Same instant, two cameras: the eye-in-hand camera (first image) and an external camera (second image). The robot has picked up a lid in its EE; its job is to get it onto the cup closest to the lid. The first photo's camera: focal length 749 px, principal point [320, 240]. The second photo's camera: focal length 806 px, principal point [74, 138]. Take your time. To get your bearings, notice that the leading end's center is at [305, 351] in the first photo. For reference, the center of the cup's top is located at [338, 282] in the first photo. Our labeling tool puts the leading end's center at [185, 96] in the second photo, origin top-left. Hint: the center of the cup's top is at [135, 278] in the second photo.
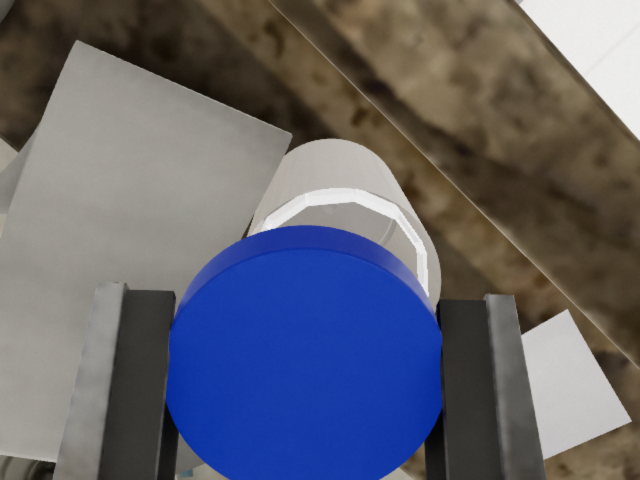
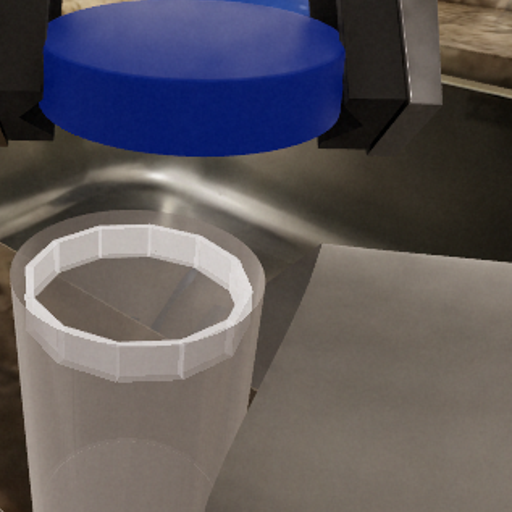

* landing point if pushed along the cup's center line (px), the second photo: [177, 286]
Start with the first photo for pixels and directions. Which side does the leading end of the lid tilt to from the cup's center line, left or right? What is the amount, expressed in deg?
0 deg
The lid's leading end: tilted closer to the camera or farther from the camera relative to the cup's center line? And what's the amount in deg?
0 deg
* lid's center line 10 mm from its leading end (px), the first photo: [305, 381]
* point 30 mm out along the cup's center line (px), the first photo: [345, 351]
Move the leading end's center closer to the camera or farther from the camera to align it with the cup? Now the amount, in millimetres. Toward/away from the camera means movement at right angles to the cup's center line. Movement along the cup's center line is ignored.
2.8 mm farther
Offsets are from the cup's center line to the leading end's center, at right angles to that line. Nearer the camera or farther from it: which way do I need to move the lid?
Farther from it.
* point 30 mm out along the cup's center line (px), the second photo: [139, 117]
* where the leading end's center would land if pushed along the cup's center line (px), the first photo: [305, 272]
